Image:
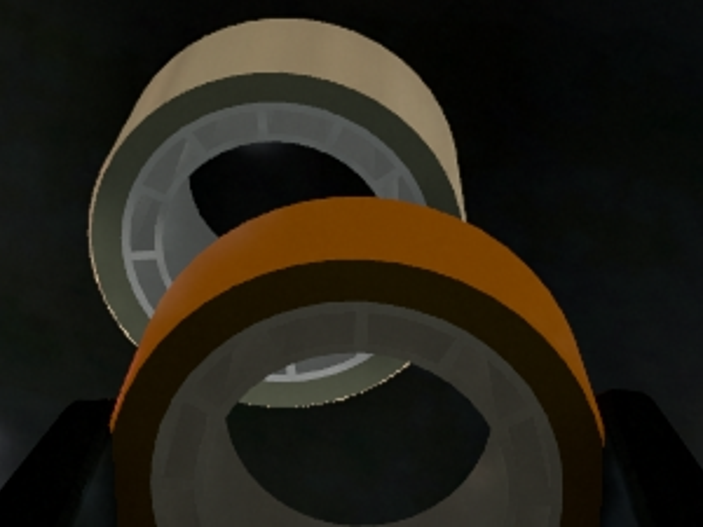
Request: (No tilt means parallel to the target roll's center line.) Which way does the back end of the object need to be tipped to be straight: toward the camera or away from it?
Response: The back end needs to be tipped away from the camera.
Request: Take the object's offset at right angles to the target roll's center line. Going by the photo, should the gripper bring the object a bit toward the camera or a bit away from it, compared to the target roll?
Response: A bit toward the camera, 4.5 mm.
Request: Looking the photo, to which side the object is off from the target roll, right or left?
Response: Right
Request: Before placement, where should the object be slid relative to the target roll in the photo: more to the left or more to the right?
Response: It should be slid more to the left.
